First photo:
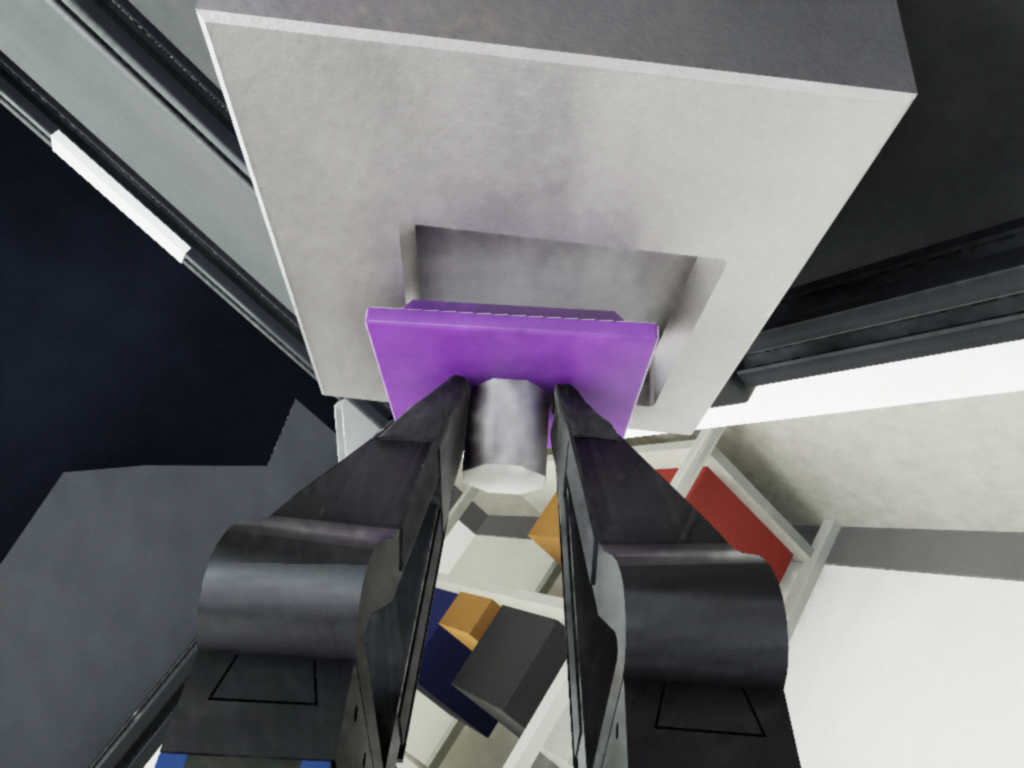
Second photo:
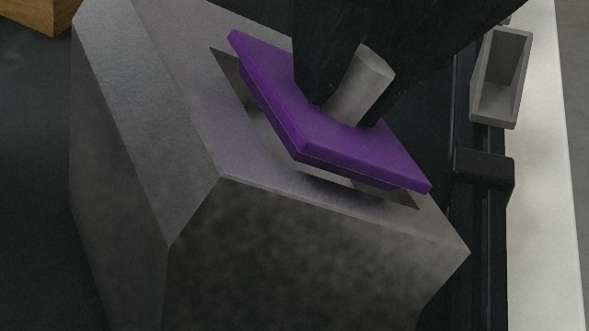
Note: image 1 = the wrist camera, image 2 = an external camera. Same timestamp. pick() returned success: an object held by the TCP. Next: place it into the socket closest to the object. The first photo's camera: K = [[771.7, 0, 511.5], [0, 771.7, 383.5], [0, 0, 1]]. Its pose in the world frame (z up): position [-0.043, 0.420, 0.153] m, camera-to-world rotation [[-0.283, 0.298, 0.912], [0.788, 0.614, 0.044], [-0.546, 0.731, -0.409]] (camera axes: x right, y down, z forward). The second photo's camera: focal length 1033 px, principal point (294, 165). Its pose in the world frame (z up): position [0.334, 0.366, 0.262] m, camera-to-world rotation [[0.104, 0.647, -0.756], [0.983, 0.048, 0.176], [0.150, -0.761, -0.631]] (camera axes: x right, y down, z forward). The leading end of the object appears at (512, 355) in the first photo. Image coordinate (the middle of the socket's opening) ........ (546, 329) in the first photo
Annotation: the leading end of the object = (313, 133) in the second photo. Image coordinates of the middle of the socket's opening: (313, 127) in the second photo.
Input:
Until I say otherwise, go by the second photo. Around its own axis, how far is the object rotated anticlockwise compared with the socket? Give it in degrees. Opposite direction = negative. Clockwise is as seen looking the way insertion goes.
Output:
3
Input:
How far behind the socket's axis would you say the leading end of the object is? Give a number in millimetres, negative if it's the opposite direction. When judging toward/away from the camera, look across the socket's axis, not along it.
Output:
-10.0
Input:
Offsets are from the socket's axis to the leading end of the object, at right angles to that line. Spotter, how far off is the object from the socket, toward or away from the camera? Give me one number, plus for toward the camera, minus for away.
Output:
+10.0 mm
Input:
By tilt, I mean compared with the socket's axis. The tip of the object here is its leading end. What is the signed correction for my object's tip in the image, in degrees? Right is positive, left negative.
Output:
2°
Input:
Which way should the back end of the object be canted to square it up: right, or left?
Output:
It should be canted left.
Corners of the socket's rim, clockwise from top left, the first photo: (398, 222), (729, 260), (653, 407), (413, 380)
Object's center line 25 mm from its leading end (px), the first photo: (505, 465)
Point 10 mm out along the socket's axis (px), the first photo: (543, 372)
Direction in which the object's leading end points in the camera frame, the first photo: [0.06, -0.89, 0.46]
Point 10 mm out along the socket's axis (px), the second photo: (333, 102)
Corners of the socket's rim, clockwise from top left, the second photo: (207, 45), (343, 100), (421, 210), (276, 163)
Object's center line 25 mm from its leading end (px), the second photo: (365, 67)
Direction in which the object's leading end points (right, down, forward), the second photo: [-0.58, 0.73, 0.36]
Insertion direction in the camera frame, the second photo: [-0.56, 0.74, 0.37]
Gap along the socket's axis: 2.1 mm
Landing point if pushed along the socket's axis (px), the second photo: (309, 138)
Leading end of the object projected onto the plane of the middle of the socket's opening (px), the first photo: (513, 346)
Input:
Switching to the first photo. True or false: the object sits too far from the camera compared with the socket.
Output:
True
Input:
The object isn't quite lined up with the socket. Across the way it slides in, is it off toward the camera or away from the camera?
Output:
away
